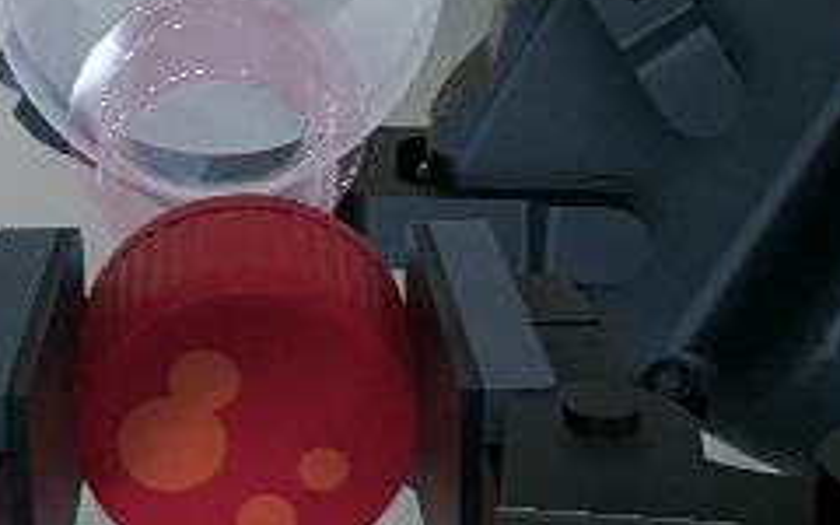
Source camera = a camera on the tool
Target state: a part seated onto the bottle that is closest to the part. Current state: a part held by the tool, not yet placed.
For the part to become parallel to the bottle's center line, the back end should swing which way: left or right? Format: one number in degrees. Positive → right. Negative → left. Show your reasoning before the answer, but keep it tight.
Leading end at (244, 341)
10 mm back along its center line: (246, 399)
If it were straight, that would be at (248, 398)
The difference has a component of 2.0 px left
At about 11.82 px/mm, that's 2.0 / 11.82 = 0.2 mm
Its back end leans asin(0.2 / 10) = 1° that way, so its leading end points right
=> 1

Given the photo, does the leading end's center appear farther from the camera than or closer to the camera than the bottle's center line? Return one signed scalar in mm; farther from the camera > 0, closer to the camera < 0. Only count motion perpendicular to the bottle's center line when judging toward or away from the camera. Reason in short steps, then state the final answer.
Leading end at (244, 341), bottle at (217, 181)
Gap along the axis ≈ 25.9 mm
Pushed straight on, it lands at (235, 219)
Its miss has a component of 39.0 px farther from the camera
Scale that way ≈ 8.89 px/mm
Offset = 39.0 / 8.89 = 4.4 mm
=> 4.4

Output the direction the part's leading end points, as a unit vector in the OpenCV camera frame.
[0.00, -0.34, 0.94]

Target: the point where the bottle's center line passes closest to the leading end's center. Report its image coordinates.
(222, 298)

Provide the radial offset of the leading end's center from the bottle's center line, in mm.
4.7
